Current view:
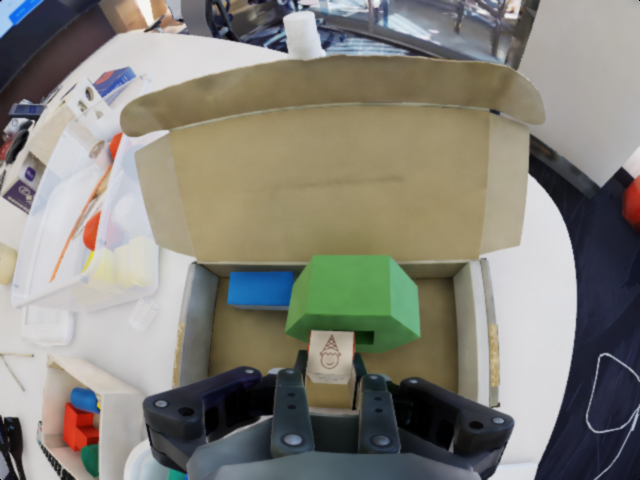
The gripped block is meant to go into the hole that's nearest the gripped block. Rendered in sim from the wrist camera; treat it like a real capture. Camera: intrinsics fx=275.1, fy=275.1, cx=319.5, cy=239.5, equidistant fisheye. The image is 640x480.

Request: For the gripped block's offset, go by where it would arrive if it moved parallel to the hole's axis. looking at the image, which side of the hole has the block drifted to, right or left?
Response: left
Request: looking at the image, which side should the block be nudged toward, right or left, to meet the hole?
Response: right
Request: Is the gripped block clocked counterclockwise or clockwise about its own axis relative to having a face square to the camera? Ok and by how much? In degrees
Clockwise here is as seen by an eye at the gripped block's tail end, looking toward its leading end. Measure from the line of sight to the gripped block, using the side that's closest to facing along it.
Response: 6° counterclockwise
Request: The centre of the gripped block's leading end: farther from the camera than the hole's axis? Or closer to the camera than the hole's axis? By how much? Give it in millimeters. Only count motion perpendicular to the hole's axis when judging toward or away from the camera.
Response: Can't tell exactly from this view: somewhere between 8.0 mm closer and 2.0 mm farther. A closer look or another angle would help.
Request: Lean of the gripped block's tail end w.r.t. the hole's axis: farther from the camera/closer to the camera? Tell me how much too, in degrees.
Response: 4° closer
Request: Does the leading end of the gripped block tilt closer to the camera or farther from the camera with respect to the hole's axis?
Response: Farther
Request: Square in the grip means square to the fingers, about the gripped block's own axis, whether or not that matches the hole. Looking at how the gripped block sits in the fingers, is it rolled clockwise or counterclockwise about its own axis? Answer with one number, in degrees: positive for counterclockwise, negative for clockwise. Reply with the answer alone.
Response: 9
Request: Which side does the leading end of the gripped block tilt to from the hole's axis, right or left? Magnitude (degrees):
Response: 1° left
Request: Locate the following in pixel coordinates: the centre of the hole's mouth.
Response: (351, 337)
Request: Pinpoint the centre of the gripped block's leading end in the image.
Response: (334, 339)
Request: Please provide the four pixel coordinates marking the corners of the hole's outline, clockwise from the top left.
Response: (325, 329), (374, 331), (373, 344), (331, 343)
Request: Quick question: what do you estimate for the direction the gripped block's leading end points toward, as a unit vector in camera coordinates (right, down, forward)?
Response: [0.10, -0.75, 0.65]
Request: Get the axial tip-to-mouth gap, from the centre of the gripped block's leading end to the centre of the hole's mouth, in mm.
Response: 2.4
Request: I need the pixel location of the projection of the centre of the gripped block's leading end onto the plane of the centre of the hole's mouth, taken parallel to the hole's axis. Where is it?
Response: (334, 335)
